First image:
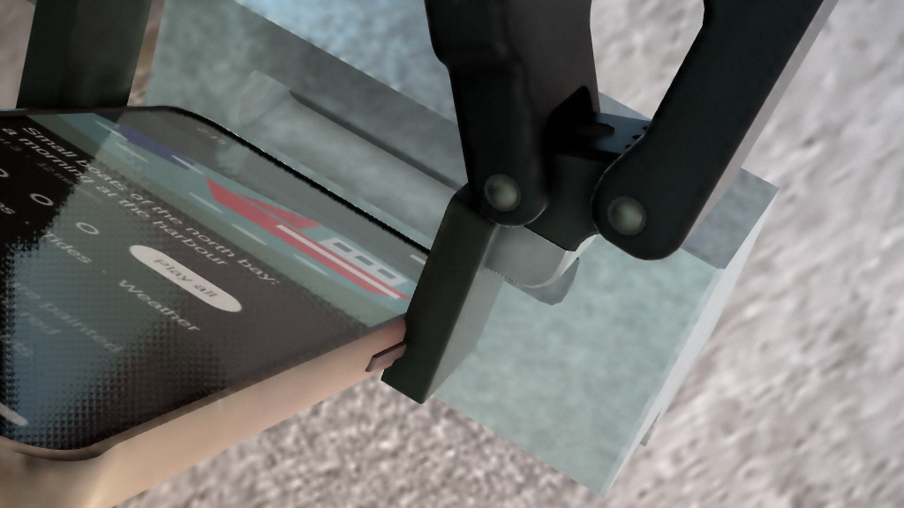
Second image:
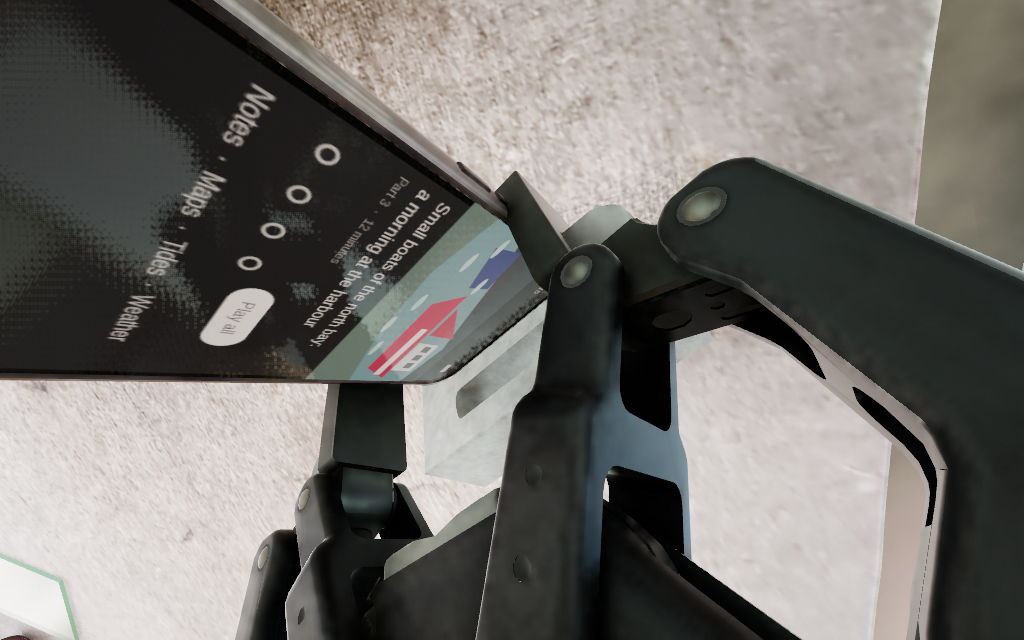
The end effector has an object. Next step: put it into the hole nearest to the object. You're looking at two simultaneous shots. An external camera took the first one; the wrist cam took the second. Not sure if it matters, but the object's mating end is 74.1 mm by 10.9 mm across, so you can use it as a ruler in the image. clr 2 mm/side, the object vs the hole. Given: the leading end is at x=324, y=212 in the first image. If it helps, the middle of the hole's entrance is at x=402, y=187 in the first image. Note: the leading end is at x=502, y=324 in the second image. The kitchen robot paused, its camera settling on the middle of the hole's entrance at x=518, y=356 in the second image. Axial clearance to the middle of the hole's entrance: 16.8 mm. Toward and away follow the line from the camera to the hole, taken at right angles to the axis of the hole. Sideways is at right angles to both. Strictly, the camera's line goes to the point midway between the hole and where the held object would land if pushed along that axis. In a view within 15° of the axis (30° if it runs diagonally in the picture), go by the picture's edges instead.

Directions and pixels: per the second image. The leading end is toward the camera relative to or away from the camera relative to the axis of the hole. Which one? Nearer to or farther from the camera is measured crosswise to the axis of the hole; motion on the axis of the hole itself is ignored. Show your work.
The second image: leading end at x=502, y=324, hole at x=518, y=356
The first image: leading end at x=324, y=212, hole at x=402, y=187
Let g be the gap along the axis, d the offset away from the second image's camera, and s the offset downward in the second image
s ≈ -7.8 mm
In the second image it looks 11.4 mm out along the axis: 0.76 g + 0.65 d + 0.02 s = 11.4
In the first image it looks -6.0 mm across the axis (down is positive): 0.82 d + 0.58 s = -6.0
Solving: g = 16.7 mm, d = -1.8 mm
Final answer: Toward

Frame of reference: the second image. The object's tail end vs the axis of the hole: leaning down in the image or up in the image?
Down

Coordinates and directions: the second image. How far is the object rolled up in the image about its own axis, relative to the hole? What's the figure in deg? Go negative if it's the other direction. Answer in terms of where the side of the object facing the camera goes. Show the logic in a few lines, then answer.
Across its leading end, its midline runs from x=448, y=368 to x=565, y=271
Matched to the hole, that would run from x=448, y=369 to x=564, y=271
So it's rolled about 0°
Final answer: 0

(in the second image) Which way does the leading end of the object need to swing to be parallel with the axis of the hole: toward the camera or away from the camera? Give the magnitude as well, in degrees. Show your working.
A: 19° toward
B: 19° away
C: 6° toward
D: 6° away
If it were straight, the object would be seen about 54° from end-on
It's seen about 35° from end-on
Its tail end leans 54 - 35 = 19° toward the camera, so its leading end points away from the camera
Final answer: A
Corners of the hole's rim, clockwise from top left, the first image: x=249, y=65, x=585, y=255, x=559, y=312, x=233, y=125
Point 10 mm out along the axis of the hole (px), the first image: x=378, y=208
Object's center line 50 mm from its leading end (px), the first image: x=201, y=239
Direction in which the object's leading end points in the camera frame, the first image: [0.31, -0.11, 0.94]
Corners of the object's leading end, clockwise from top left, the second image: x=444, y=358, x=558, y=261, x=572, y=281, x=452, y=379
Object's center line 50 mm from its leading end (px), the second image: x=395, y=294
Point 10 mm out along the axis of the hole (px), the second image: x=501, y=347
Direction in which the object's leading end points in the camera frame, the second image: [0.53, 0.16, 0.83]
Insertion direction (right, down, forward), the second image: [0.67, 0.44, 0.60]
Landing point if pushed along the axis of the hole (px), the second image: x=530, y=341
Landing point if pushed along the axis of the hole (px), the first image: x=366, y=178

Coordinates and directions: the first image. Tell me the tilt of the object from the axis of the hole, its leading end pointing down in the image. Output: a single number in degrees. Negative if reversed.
10

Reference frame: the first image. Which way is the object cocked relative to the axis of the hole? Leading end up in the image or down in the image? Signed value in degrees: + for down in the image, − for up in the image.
10
